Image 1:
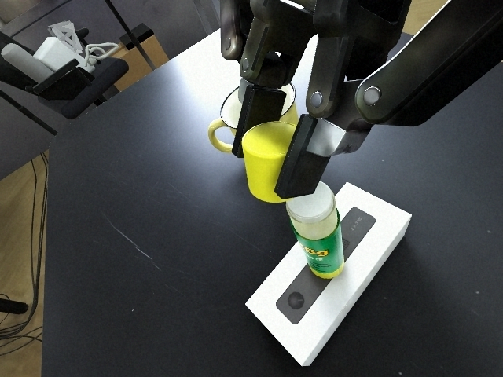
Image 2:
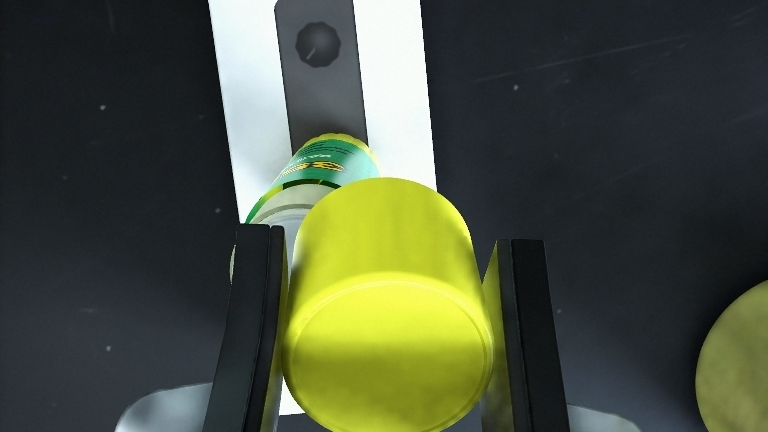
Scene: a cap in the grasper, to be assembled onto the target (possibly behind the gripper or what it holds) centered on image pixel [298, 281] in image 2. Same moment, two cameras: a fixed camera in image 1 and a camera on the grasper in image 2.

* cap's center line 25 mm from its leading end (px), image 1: [273, 144]
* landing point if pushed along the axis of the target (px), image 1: [280, 191]
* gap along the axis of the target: 9.0 mm
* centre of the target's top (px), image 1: [308, 197]
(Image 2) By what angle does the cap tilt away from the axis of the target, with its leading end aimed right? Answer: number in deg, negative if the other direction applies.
-5
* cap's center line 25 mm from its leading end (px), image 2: [387, 348]
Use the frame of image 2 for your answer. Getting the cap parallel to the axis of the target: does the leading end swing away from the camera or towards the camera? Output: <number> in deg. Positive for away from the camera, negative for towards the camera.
15
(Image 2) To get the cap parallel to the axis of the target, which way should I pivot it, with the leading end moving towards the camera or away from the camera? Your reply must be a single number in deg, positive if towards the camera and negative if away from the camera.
-15
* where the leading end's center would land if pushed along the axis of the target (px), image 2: [383, 244]
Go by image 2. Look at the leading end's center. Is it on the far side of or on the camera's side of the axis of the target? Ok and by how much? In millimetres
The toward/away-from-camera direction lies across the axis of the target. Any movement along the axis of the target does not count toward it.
camera's side, 10.1 mm
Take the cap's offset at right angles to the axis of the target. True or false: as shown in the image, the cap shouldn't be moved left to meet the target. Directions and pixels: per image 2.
False
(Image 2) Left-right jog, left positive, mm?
13.8 mm
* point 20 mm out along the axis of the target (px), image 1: [302, 176]
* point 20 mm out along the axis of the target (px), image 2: [284, 318]
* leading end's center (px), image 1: [276, 182]
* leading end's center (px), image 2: [383, 257]
